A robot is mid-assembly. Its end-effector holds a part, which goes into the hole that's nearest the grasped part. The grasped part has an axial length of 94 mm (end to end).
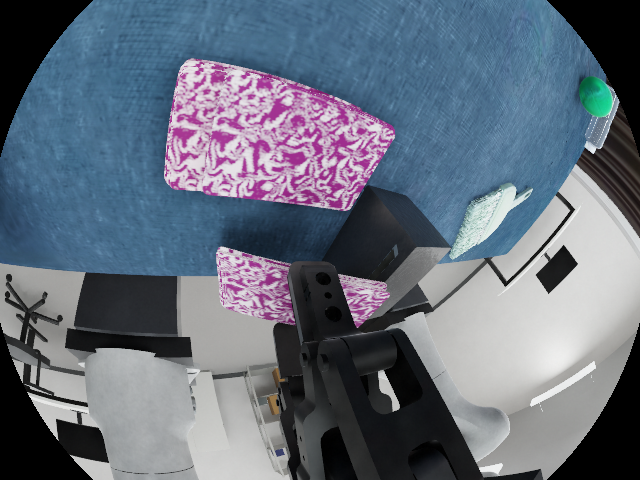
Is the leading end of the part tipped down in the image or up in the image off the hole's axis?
Down
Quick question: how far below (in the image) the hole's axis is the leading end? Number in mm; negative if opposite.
19.8
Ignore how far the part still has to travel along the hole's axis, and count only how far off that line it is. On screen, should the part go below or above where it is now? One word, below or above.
above
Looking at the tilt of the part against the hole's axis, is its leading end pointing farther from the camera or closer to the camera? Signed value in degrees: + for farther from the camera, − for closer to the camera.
-18
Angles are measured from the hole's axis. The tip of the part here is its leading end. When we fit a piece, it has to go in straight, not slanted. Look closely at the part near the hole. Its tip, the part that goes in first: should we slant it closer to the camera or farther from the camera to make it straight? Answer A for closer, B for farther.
B
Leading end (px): (370, 314)
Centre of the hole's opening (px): (367, 283)
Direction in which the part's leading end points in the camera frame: [0.96, 0.23, 0.15]
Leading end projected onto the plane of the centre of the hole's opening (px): (374, 313)
